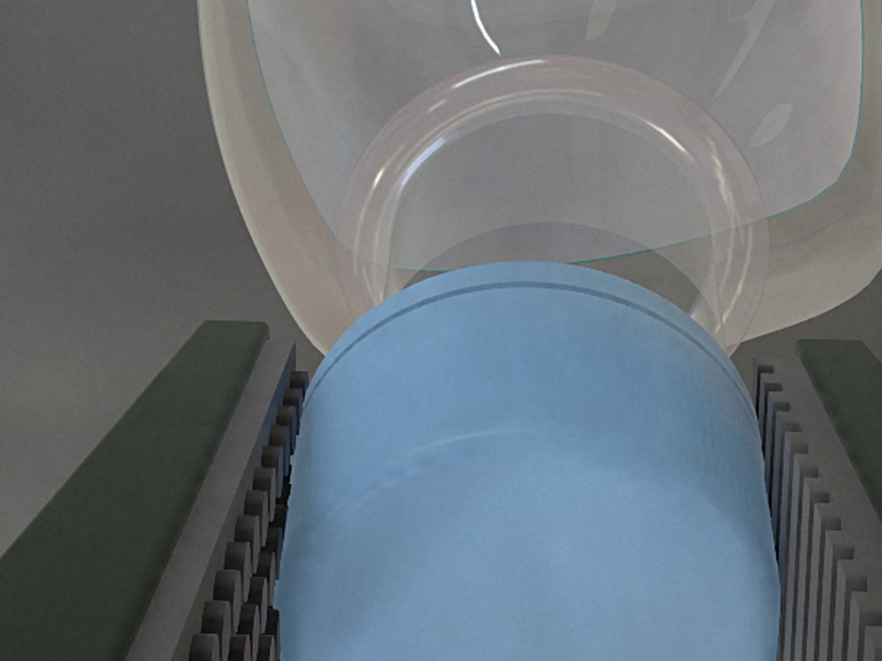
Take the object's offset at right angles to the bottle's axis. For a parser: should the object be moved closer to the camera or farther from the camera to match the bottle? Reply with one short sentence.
It should be moved closer to the camera.

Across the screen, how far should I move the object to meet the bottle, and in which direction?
1.5 mm to the right

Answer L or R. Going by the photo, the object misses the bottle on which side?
L
